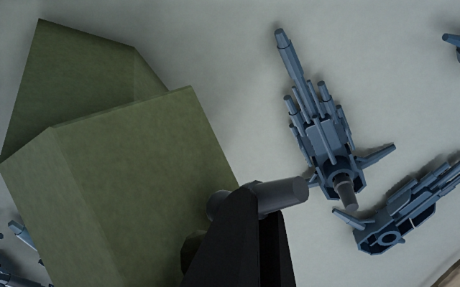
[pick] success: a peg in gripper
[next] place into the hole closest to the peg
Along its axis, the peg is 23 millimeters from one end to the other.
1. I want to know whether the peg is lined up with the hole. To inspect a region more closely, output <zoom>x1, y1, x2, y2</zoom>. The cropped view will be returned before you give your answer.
<zoom>90, 27, 350, 287</zoom>
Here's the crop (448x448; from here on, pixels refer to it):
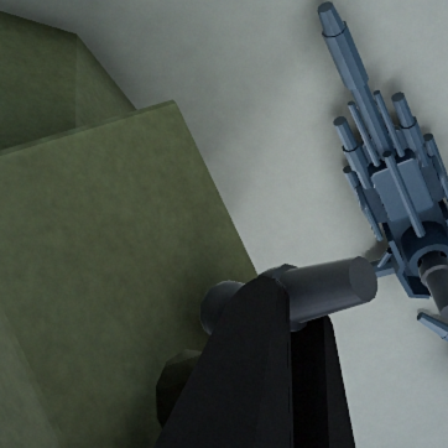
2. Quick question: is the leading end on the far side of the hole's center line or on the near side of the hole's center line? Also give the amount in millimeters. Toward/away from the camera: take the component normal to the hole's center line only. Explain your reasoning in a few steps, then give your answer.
Leading end at (208, 317), hole at (200, 405)
Gap along the axis ≈ 2.9 mm
Pushed straight in, it lands at (192, 323)
Its miss has a component of 17.0 px to the far side
Scale that way ≈ 6.22 px/mm
Offset = 17.0 / 6.22 = 2.7 mm
Answer: 2.7 mm to the far side
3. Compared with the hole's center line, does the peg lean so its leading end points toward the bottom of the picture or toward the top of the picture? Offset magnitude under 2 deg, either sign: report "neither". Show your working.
Leading end at (208, 317)
20 mm back along its center line: (340, 285)
If it were straight, that would be at (335, 270)
The difference has a component of 15.7 px toward the bottom of the picture
At about 9.69 px/mm, that's 15.7 / 9.69 = 1.6 mm
Its rear end leans asin(1.6 / 20) = 5° that way, so its leading end points toward the top of the picture
Answer: Up
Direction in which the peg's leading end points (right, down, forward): [-0.71, 0.25, 0.66]
